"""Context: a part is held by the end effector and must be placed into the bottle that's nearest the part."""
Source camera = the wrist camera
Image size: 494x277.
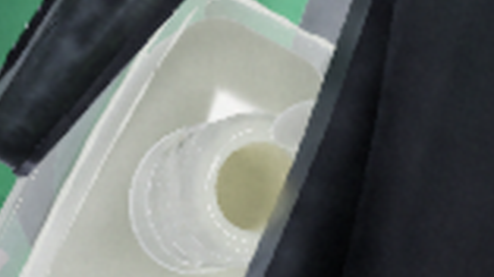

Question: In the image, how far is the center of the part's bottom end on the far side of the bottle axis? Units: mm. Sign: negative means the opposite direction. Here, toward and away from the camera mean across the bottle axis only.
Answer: 0
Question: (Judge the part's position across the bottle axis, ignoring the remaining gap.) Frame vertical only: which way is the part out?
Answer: Toward the top
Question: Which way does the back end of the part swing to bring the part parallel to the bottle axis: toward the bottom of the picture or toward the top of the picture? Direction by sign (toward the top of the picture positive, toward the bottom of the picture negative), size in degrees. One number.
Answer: +7
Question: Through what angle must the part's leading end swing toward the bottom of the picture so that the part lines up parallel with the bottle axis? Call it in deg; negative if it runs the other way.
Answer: +7
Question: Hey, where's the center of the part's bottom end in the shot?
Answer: x=286, y=125
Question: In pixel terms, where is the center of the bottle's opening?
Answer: x=259, y=185
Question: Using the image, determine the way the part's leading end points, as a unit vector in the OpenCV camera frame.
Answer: [-0.52, 0.14, 0.84]
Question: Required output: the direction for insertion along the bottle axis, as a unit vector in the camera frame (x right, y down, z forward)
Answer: [-0.47, 0.25, 0.85]
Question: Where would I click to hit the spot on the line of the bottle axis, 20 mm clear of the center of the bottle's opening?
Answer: x=366, y=159
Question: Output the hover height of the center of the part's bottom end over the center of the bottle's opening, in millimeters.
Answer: 8 mm
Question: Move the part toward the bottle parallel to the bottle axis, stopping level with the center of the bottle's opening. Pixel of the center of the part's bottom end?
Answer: x=247, y=138
